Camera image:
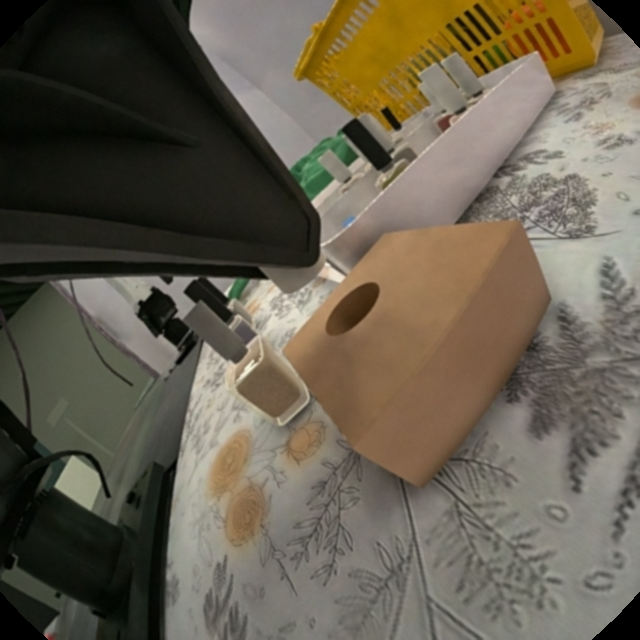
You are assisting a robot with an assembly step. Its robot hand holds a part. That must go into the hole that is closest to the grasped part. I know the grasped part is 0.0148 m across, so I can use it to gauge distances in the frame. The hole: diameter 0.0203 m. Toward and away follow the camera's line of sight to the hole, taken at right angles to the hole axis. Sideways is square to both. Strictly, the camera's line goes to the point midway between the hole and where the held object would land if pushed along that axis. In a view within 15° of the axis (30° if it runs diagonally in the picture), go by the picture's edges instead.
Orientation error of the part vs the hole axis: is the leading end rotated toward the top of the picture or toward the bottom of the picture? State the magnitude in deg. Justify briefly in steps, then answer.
Leading end at (303, 274)
10 mm back along its center line: (279, 246)
If it were straight, that would be at (276, 248)
The difference has a component of 3.5 px toward the top of the picture
At about 3.94 px/mm, that's 3.5 / 3.94 = 0.9 mm
Its back end leans asin(0.9 / 10) = 5° that way, so its leading end points toward the bottom of the picture
So: Down, 5°
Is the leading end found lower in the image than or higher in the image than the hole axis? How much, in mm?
Lower, 2.6 mm
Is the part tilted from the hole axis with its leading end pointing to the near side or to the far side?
Far side
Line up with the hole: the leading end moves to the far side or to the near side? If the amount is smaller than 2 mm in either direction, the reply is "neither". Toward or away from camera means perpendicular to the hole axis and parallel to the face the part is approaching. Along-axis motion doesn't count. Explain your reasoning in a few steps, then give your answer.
Leading end at (303, 274), hole at (351, 308)
Gap along the axis ≈ 17.2 mm
Pushed straight in, it lands at (346, 315)
Its miss has a component of 2.0 px to the near side
Scale that way ≈ 1.44 px/mm
Offset = 2.0 / 1.44 = 1.4 mm
So: neither
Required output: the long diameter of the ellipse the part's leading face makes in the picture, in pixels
56 px
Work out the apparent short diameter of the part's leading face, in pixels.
19 px
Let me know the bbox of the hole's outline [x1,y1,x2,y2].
[325, 282, 379, 336]
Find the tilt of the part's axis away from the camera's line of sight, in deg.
70°
